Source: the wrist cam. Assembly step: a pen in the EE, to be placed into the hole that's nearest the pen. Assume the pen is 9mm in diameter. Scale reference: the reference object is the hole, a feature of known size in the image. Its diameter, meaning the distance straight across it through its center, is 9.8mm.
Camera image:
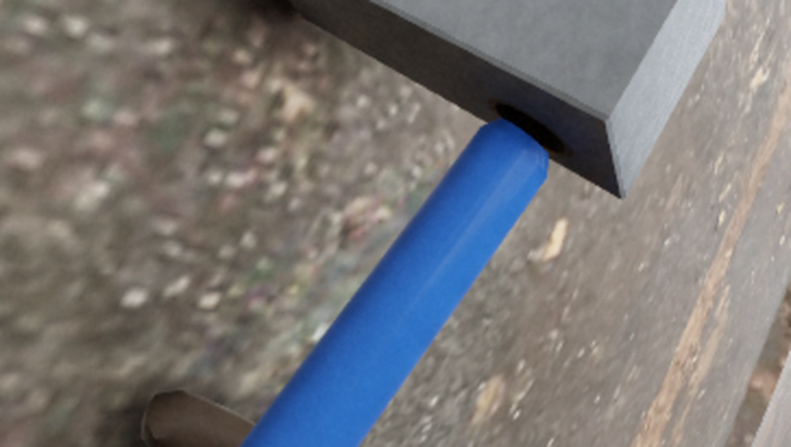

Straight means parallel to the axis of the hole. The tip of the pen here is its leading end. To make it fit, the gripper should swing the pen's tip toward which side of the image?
Left
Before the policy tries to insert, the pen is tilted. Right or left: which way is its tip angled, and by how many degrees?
Right, 4 degrees
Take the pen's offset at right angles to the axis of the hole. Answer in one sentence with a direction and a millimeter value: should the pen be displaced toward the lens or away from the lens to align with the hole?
It should be displaced 4 mm away from the lens.
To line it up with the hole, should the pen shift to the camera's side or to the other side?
the other side
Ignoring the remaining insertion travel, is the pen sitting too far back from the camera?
No.
